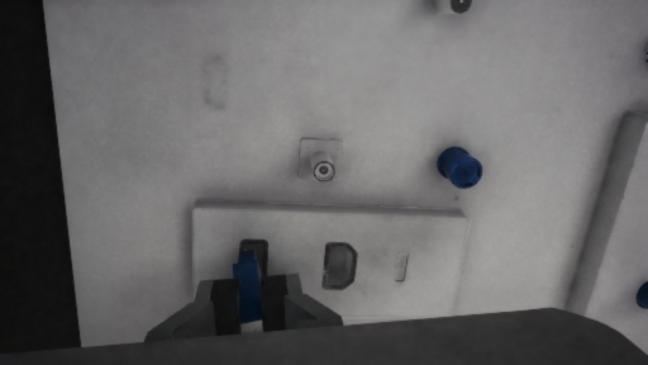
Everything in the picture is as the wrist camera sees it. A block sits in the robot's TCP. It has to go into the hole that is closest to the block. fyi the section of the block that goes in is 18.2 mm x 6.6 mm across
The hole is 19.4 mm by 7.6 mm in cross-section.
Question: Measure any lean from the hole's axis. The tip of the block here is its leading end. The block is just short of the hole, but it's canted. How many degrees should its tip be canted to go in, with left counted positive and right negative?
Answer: -2°
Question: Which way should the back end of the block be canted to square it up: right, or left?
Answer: It should be canted left.
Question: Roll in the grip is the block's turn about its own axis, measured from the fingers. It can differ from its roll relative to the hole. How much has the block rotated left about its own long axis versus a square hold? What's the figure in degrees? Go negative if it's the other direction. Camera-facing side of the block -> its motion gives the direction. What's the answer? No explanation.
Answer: 10
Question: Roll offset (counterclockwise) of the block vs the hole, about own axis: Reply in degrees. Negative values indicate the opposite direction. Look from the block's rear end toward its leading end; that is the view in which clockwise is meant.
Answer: 15
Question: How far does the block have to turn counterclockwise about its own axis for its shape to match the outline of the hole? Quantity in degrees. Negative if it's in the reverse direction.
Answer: -15
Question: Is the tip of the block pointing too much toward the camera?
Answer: Yes
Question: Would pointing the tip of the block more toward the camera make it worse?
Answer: Yes
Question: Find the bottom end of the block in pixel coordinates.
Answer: (251, 268)
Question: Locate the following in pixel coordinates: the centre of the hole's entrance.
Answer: (253, 264)
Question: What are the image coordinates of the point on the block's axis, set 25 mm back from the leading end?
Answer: (250, 308)
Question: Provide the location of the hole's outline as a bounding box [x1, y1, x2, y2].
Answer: [243, 243, 263, 284]
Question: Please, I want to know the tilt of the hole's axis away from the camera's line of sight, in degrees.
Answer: 30°
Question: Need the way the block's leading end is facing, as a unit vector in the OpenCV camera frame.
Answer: [-0.13, -0.42, 0.90]
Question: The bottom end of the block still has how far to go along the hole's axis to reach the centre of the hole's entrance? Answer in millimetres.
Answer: 2.4 mm
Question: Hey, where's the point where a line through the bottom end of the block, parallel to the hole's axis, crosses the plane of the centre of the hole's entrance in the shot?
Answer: (252, 265)
